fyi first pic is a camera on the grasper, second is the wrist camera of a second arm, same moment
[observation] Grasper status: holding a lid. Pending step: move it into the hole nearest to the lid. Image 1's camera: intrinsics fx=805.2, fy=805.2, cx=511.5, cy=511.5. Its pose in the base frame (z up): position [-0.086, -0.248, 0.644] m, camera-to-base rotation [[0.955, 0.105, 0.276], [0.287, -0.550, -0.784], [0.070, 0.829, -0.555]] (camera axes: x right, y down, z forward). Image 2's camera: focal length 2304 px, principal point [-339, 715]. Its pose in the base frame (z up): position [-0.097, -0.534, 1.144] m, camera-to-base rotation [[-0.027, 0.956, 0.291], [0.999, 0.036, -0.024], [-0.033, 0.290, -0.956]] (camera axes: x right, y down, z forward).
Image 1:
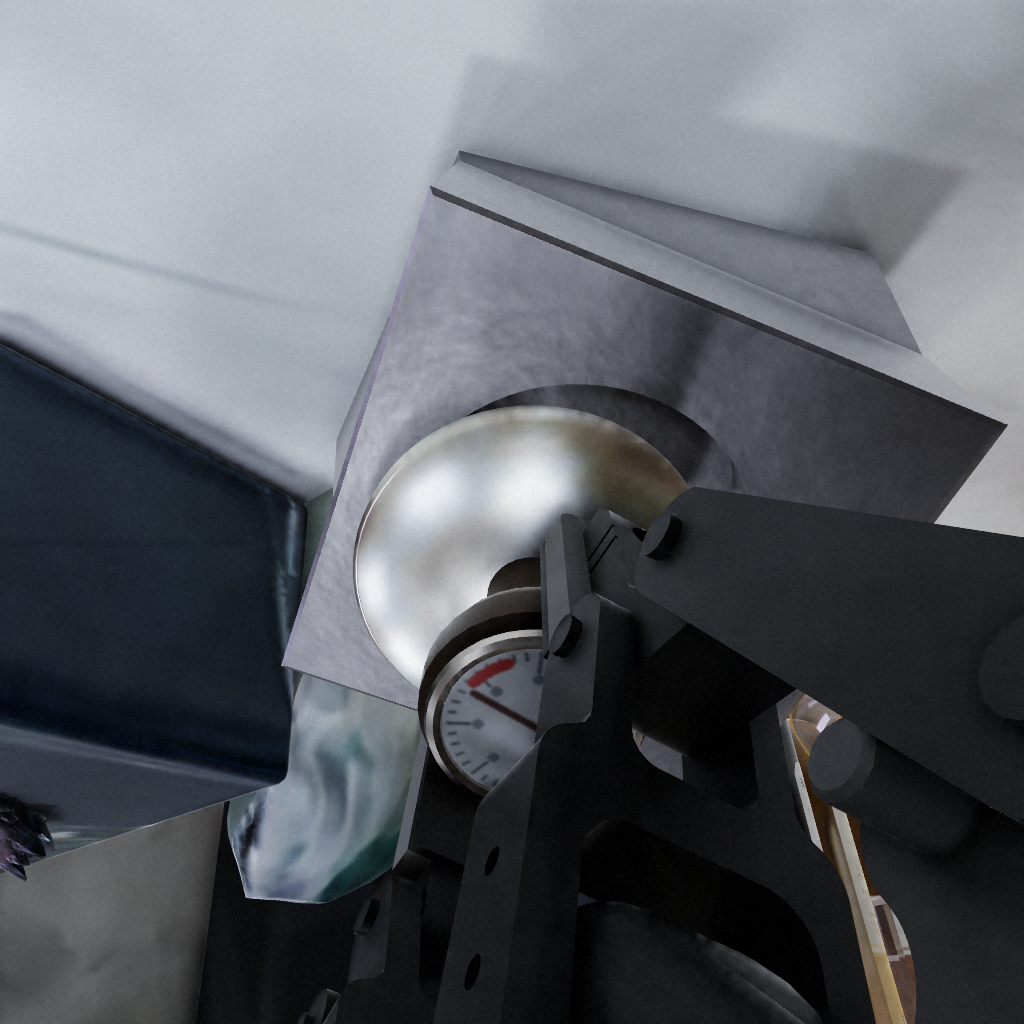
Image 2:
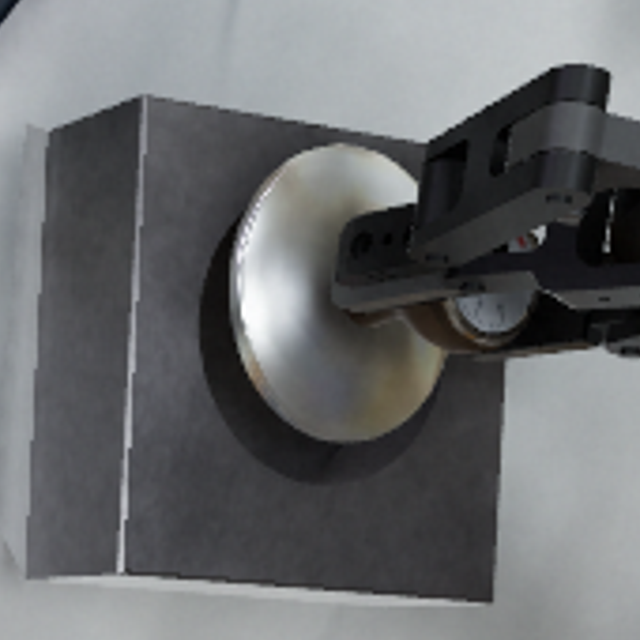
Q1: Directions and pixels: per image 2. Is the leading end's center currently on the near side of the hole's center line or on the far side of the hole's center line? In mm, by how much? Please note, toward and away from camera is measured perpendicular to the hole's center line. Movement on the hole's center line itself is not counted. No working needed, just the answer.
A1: Near side, 1 mm
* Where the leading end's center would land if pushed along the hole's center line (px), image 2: [317, 300]
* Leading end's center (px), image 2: [341, 295]
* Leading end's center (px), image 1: [532, 576]
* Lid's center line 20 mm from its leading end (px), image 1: [532, 628]
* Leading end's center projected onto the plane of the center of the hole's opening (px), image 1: [533, 552]
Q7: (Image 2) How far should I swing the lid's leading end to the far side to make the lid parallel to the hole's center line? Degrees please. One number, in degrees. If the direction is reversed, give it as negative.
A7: +5
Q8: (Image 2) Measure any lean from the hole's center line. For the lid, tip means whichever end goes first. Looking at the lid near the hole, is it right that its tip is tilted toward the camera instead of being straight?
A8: Yes
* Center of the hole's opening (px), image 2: [325, 333]
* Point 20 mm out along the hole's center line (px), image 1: [573, 608]
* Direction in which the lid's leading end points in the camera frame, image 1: [0.02, -0.40, 0.91]
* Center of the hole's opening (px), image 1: [573, 553]
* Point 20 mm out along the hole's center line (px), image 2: [378, 323]
